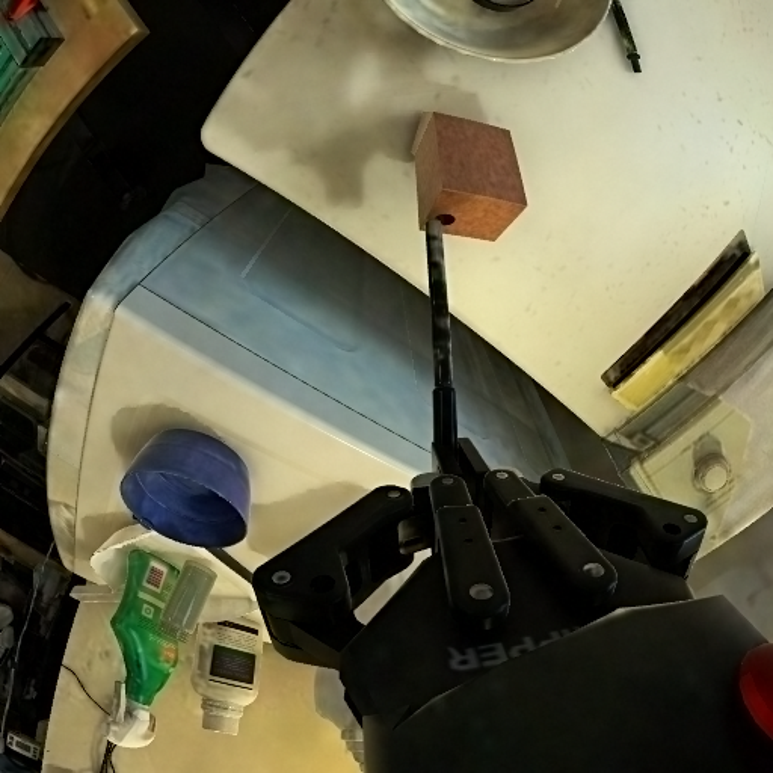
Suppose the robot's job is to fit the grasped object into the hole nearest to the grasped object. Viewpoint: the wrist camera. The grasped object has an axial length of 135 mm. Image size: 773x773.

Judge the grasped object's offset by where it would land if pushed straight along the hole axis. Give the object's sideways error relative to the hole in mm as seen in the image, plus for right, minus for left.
-6.0 mm
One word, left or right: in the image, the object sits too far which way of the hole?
left
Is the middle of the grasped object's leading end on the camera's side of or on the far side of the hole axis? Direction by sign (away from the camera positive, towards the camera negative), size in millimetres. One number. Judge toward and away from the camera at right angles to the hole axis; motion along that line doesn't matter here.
-4.2
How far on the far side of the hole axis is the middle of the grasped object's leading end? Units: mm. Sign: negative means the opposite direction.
-4.2
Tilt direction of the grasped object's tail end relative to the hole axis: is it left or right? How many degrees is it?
1° right
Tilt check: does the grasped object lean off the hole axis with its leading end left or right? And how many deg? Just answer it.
1° left
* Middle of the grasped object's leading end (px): (432, 222)
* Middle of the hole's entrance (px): (444, 219)
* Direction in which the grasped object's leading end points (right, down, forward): [-0.02, -0.99, 0.16]
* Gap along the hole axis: 3.9 mm
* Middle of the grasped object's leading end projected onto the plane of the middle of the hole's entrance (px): (432, 216)
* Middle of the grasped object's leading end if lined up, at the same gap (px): (445, 226)
